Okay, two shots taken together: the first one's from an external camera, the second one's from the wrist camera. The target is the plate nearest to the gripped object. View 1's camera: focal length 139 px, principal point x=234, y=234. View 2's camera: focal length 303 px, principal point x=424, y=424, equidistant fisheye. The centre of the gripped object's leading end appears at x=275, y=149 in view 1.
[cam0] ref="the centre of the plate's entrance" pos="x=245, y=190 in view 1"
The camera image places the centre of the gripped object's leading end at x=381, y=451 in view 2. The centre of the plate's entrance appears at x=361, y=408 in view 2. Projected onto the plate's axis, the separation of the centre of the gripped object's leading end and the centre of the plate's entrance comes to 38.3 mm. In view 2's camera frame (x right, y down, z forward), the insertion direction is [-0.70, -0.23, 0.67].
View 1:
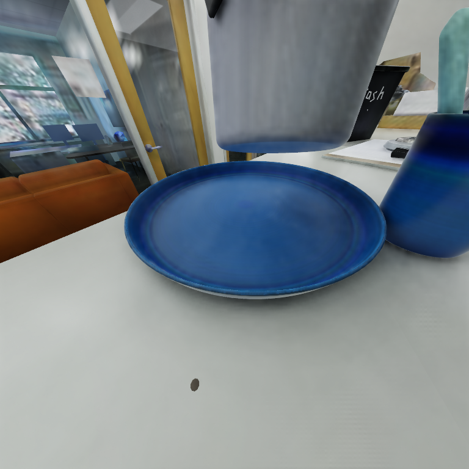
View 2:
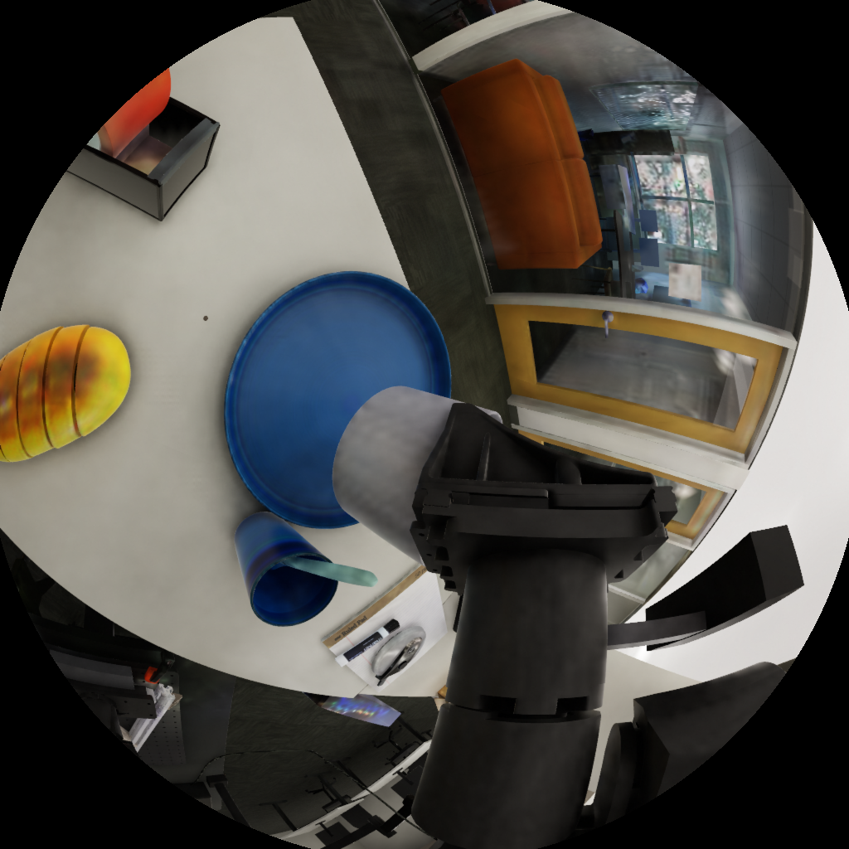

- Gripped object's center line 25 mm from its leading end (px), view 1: x=279, y=116
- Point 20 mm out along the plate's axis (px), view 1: x=246, y=171
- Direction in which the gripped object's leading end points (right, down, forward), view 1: [-0.01, 0.89, 0.45]
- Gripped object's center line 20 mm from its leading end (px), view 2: x=400, y=460
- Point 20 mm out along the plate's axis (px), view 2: x=374, y=412
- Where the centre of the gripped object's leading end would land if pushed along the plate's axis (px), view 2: x=356, y=439
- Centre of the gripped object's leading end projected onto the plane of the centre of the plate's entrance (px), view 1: x=270, y=187
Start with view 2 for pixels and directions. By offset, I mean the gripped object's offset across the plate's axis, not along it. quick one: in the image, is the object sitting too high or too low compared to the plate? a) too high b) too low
b
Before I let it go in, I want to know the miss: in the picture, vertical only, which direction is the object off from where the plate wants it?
Down
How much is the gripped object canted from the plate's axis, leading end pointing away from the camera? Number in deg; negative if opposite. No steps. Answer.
-15
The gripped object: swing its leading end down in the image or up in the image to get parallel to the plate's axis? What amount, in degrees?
1 deg down
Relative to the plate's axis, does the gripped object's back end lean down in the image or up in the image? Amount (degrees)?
1 deg down
